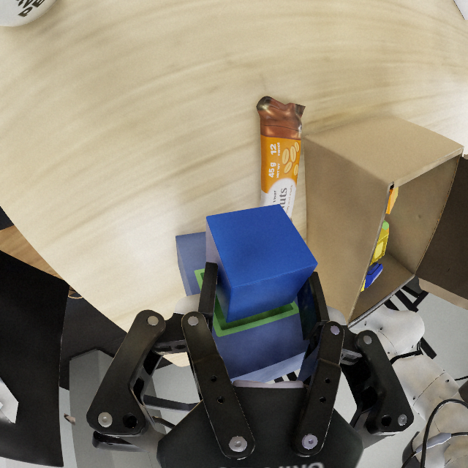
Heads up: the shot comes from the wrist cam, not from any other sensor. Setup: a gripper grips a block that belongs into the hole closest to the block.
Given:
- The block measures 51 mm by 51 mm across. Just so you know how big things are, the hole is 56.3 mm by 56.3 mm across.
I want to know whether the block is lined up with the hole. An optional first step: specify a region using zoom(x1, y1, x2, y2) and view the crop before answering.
zoom(160, 160, 370, 370)
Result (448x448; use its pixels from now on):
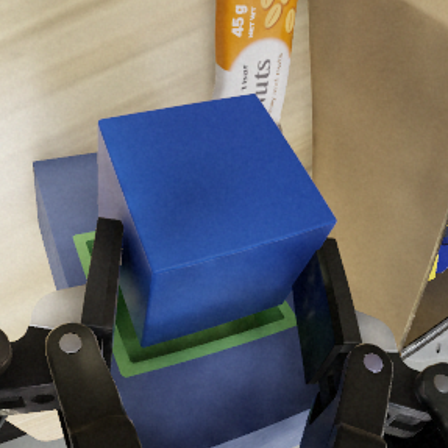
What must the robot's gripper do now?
Tilt the block's tail end 3° left and 13° away from the camera, pivoting on its leading end. Then push it straight in.
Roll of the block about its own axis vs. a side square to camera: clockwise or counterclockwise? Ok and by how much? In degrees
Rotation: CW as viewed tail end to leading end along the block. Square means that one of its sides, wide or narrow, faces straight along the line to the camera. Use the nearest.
34° counterclockwise
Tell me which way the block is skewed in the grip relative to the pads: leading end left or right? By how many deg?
1° right
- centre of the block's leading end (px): x=188, y=262
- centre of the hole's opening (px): x=181, y=279
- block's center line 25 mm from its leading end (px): x=199, y=222
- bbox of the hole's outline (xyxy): [85, 214, 285, 364]
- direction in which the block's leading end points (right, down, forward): [-0.09, 0.66, 0.75]
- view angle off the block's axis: 30°
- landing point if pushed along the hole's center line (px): x=185, y=280
